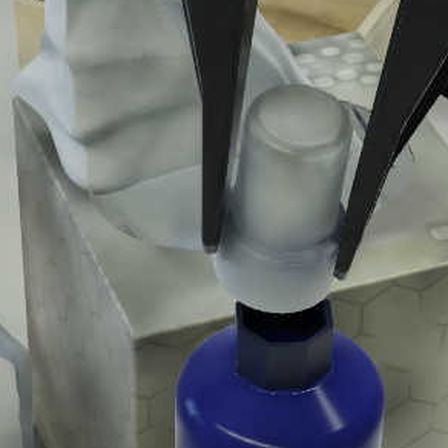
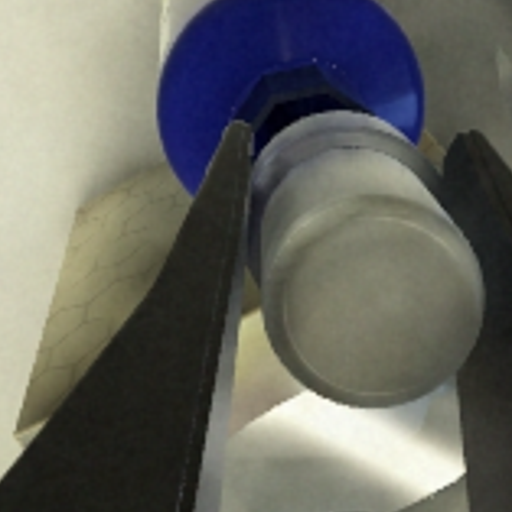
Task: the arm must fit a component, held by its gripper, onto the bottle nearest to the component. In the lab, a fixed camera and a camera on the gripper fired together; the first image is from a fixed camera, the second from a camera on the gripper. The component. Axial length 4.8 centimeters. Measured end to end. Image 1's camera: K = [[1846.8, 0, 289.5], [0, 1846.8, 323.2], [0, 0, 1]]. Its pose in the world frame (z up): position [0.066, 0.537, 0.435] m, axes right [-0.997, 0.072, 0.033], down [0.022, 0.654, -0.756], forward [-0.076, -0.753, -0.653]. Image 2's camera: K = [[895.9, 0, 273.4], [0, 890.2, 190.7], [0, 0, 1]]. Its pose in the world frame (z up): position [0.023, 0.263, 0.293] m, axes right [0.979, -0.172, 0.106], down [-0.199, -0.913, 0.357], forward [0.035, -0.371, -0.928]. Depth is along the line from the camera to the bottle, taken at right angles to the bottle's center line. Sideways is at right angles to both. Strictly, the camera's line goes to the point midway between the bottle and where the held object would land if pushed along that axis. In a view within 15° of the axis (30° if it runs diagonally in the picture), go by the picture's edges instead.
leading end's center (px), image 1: [275, 265]
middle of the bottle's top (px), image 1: [283, 314]
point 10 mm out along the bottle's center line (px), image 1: [285, 280]
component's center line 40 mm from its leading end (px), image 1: [294, 142]
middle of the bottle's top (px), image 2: [311, 155]
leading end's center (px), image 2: [339, 205]
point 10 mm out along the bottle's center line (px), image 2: [321, 176]
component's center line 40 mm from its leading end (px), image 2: [370, 286]
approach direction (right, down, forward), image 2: [-0.11, -0.36, 0.93]
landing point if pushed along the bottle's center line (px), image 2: [327, 181]
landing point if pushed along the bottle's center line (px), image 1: [274, 300]

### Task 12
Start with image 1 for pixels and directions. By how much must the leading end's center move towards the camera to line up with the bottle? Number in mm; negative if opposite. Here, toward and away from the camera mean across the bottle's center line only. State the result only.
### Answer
4.8

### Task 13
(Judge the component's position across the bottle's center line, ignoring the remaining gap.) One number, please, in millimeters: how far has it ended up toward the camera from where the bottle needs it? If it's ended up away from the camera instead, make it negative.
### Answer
-4.8 mm

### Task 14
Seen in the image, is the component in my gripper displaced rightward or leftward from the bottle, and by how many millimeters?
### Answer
Leftward, 2.3 mm

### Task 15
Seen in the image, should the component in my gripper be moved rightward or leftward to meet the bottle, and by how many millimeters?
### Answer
Rightward, 2.3 mm

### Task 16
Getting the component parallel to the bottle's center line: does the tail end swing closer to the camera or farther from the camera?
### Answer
farther

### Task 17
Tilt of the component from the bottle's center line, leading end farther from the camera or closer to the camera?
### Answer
farther

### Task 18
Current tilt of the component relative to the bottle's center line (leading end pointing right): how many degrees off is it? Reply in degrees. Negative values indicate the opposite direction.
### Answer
-4.4

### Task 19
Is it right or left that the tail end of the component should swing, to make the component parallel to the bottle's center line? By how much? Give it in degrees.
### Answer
left, 4.4°
